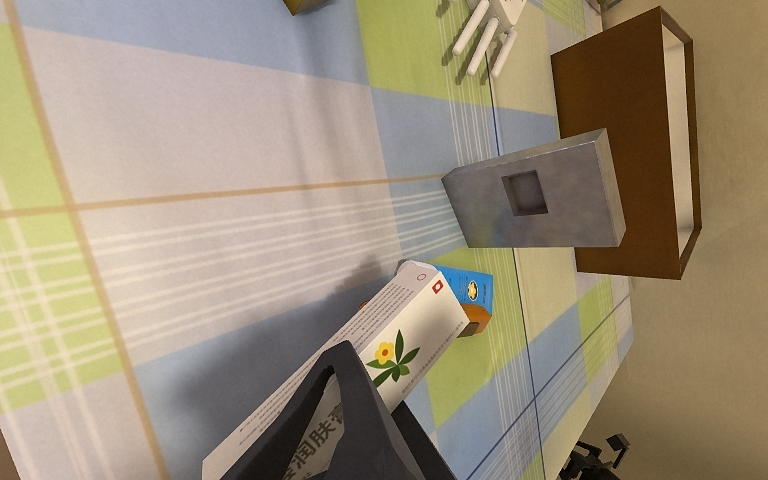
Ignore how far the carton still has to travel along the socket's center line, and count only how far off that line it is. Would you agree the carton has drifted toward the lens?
Yes

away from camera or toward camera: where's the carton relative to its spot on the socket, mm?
toward camera, 5.9 mm

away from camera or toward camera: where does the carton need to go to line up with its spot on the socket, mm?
away from camera, 5.9 mm

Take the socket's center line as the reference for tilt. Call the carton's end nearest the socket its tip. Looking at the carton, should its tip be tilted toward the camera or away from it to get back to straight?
away

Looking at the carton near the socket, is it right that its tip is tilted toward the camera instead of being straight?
Yes

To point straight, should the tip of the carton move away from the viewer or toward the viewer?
away
